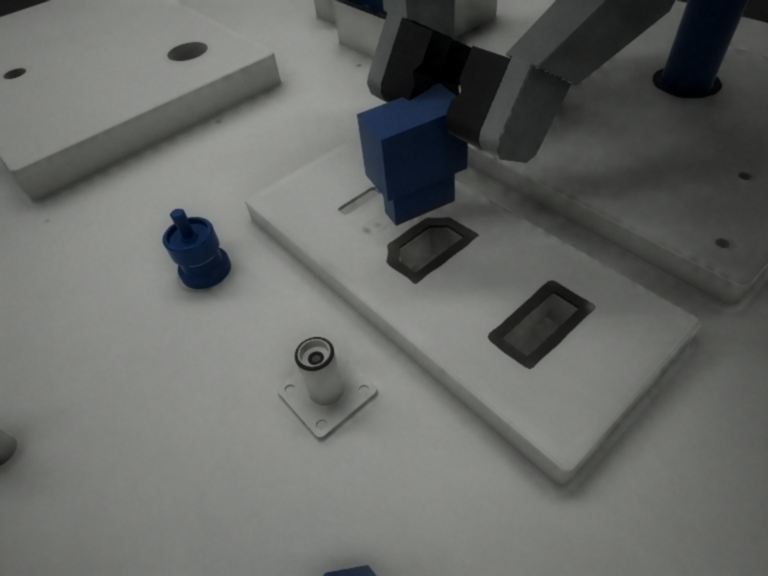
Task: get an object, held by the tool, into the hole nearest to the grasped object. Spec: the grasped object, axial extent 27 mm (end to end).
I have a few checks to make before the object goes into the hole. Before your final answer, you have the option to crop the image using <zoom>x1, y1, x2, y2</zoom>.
<zoom>260, 30, 540, 310</zoom>
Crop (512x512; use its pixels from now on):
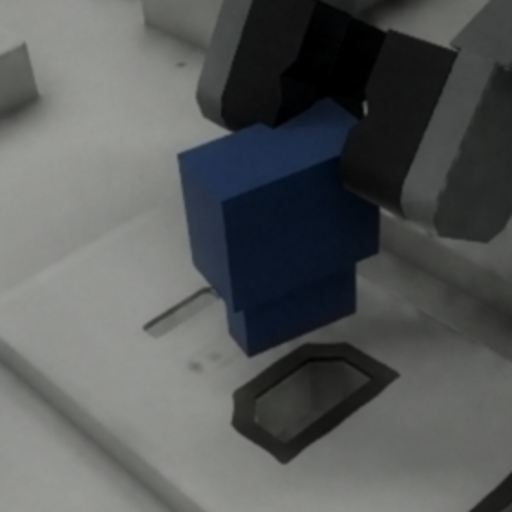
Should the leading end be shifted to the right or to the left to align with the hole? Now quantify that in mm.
Right, 2.1 mm
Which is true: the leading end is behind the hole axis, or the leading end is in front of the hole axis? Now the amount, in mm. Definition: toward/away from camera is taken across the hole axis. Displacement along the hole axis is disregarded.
Behind, 3.5 mm
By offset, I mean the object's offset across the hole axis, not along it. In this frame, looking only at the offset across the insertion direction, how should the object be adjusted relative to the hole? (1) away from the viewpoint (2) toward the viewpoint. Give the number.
2
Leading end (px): (289, 319)
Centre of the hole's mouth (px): (306, 392)
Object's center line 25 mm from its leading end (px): (278, 159)
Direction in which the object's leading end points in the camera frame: [0.10, 0.64, 0.76]
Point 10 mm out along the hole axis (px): (305, 341)
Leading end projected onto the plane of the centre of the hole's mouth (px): (291, 376)
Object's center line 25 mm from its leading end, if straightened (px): (281, 159)
